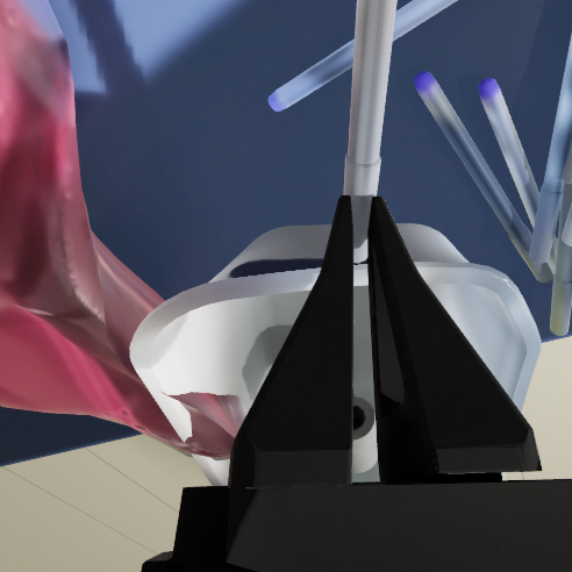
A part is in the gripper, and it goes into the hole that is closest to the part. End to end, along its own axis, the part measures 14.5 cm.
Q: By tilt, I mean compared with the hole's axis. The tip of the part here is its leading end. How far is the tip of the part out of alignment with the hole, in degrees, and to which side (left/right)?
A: 8 degrees, left
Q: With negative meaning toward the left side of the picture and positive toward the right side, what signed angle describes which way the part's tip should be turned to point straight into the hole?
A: +8°
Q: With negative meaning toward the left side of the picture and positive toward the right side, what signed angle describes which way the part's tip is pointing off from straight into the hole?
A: -8°
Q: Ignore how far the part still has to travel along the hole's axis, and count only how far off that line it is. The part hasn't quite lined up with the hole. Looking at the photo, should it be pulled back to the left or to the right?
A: It should be pulled back to the left.
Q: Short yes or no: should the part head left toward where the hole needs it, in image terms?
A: Yes
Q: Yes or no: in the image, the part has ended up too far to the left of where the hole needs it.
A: No
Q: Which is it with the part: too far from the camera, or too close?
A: Too close to the camera, 3 mm.
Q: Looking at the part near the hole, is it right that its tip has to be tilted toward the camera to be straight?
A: Yes
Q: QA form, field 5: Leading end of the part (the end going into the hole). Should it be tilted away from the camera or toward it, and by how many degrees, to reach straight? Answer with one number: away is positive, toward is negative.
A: -7°
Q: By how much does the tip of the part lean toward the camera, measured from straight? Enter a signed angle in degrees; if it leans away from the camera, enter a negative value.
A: -7°
